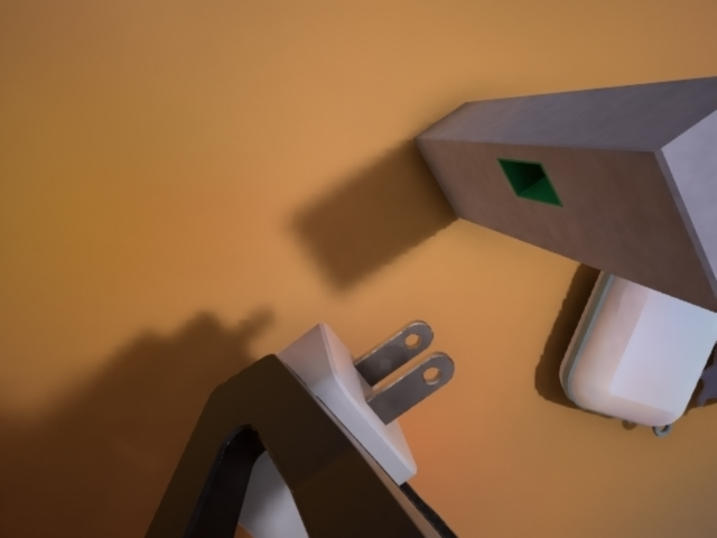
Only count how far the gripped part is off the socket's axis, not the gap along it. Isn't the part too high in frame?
No
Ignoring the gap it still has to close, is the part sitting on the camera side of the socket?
Yes
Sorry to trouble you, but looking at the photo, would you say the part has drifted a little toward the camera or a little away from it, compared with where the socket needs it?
toward
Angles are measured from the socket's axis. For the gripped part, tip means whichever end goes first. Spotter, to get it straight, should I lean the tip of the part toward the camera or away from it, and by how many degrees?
Away from the camera, 7.3°
